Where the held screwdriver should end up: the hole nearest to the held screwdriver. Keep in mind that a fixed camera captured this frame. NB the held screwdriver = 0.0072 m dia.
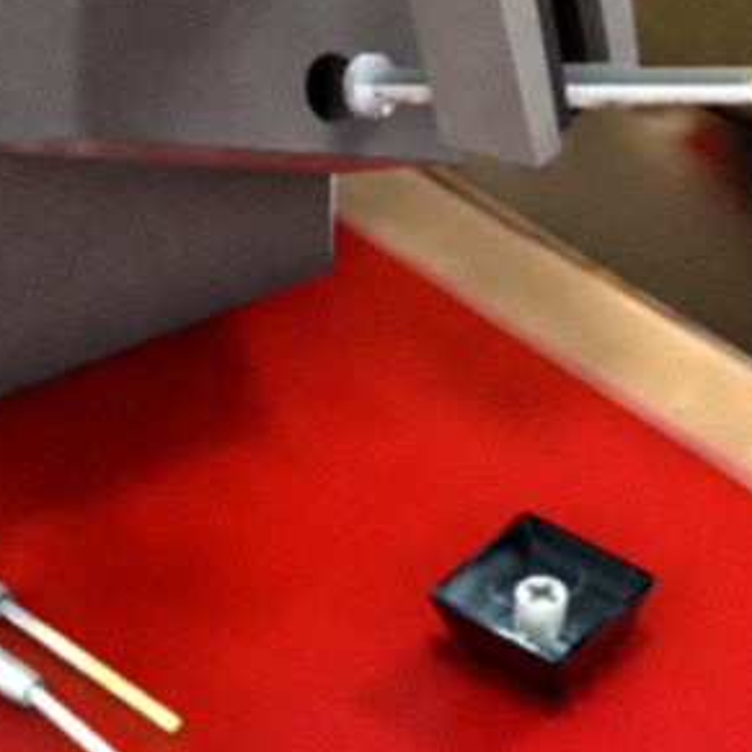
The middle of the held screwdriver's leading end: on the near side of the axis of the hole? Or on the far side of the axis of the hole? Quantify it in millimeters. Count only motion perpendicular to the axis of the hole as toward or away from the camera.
Far side, 4.3 mm

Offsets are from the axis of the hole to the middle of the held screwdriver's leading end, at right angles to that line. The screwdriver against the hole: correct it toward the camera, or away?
toward the camera

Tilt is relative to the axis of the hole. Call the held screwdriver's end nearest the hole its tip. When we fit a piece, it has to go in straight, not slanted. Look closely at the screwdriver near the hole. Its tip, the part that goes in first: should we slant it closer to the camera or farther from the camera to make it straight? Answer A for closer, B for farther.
B

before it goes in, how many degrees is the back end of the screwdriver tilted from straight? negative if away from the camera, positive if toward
-4°

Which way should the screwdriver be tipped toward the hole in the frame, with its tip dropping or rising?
dropping

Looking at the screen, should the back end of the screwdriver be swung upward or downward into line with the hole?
upward
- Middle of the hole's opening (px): [332, 88]
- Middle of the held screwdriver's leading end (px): [364, 86]
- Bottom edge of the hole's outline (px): [335, 124]
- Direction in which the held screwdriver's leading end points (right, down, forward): [-0.68, -0.02, 0.73]
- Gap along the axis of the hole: 0.3 mm
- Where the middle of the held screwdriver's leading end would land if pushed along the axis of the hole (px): [362, 86]
